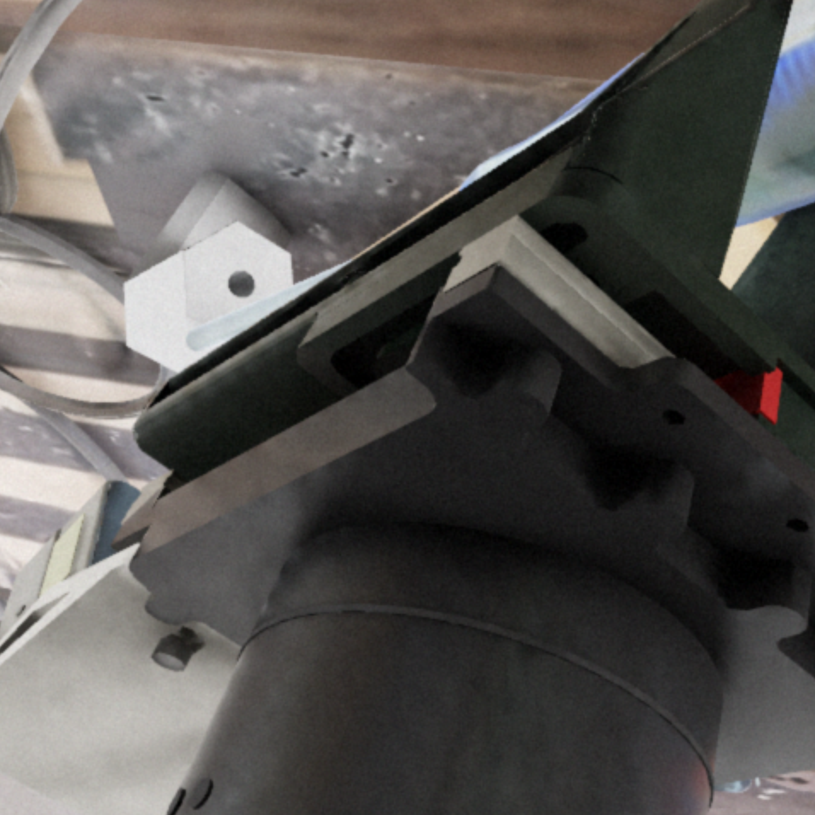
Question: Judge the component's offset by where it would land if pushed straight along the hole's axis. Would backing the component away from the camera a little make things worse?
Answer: No

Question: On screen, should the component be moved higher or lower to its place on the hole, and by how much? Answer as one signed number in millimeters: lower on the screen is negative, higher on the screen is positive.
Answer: +9.7 mm
